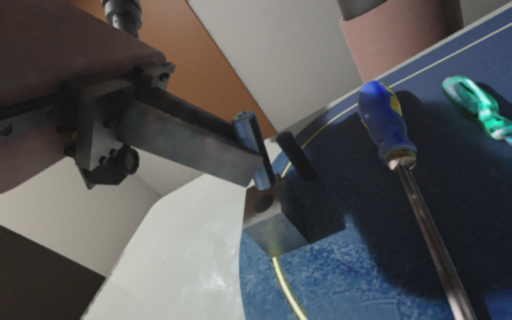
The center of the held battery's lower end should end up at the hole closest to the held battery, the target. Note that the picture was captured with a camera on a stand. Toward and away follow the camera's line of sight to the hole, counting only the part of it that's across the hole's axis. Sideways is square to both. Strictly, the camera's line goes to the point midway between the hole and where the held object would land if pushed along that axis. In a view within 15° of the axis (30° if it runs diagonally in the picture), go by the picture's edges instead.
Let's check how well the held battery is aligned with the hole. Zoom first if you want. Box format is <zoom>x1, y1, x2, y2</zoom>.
<zoom>200, 90, 360, 250</zoom>
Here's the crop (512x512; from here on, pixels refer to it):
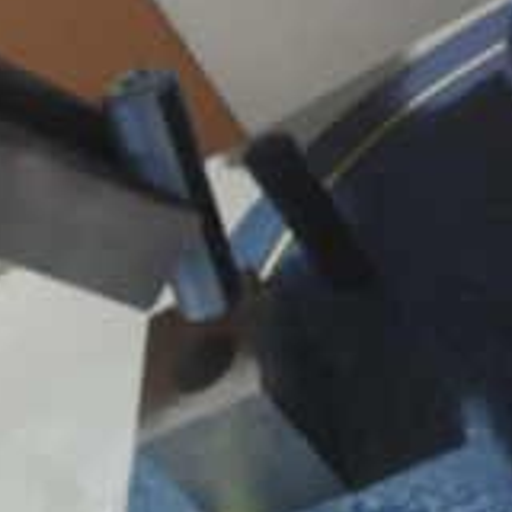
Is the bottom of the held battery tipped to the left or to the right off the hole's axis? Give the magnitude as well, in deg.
Left, 17°
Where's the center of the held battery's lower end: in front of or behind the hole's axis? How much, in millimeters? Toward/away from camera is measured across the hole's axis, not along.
Behind, 3.3 mm
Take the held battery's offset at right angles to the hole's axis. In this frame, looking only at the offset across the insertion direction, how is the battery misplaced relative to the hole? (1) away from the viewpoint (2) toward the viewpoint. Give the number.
1
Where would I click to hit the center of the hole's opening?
[203, 362]
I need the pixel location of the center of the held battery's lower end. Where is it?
[211, 300]
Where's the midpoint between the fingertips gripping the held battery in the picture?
[174, 230]
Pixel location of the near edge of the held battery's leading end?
[225, 316]
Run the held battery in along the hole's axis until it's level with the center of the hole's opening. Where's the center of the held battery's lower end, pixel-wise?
[232, 325]
